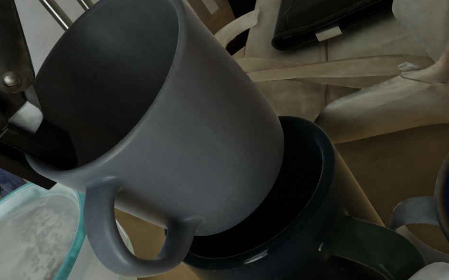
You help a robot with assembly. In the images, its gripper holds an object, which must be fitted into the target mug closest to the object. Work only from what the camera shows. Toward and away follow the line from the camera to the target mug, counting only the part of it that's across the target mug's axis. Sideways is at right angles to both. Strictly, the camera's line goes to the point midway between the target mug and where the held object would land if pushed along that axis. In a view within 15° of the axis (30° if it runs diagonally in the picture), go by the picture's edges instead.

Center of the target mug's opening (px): (241, 184)
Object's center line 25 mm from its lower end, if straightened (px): (189, 129)
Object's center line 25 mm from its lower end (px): (185, 141)
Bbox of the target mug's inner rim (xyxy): [169, 120, 322, 257]
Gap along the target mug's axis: 14.9 mm
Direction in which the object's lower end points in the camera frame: [0.62, 0.42, 0.67]

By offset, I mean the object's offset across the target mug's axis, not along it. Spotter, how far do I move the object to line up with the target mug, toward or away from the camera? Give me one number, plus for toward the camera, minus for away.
+5.4 mm

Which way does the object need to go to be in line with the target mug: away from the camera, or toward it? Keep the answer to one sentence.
It needs to go toward the camera.

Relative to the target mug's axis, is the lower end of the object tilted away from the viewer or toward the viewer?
Away

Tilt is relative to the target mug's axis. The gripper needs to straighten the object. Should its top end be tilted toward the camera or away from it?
away
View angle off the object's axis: 45 degrees

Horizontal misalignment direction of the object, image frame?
left

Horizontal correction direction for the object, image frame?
right

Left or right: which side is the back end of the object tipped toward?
Left

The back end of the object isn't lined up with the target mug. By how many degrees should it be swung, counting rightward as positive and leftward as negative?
+10°
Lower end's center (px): (216, 164)
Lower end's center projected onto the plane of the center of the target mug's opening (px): (232, 183)
